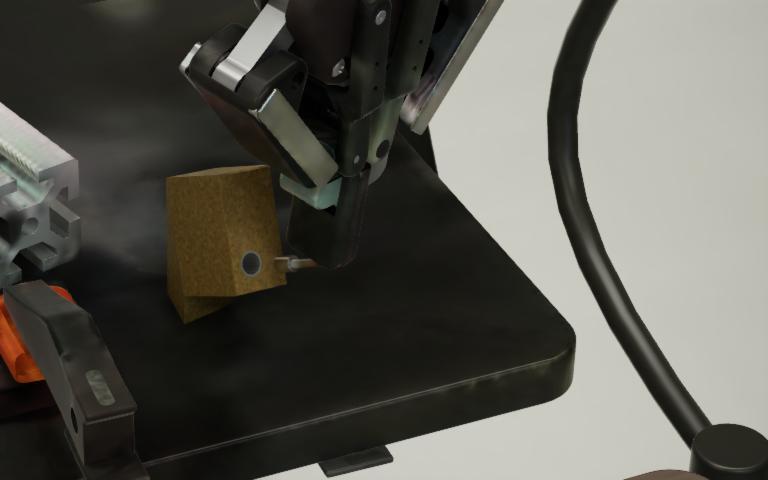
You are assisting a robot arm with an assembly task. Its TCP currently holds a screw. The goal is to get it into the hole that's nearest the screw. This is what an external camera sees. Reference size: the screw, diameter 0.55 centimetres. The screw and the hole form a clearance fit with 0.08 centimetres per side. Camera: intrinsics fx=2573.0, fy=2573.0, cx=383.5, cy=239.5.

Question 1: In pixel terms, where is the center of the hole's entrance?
[251, 263]
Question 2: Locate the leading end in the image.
[279, 264]
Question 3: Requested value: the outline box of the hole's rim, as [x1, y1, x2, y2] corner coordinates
[242, 252, 259, 274]
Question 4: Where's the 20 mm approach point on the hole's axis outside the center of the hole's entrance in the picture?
[288, 263]
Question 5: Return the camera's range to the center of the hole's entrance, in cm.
84.6 cm
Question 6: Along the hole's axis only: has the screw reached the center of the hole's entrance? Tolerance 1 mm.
yes
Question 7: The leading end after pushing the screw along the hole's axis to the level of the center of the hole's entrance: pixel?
[277, 264]
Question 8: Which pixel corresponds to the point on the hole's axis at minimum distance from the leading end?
[252, 263]
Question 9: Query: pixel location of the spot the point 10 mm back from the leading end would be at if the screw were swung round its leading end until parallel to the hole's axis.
[297, 264]
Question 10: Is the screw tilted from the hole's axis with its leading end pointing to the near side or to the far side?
near side
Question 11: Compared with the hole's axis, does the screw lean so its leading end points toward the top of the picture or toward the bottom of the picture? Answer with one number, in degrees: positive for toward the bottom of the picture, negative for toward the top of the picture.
1
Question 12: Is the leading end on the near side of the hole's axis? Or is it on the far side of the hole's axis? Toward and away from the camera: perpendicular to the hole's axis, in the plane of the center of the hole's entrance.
far side
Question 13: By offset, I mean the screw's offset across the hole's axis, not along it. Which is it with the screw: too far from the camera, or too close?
Too far from the camera, 11.0 mm.
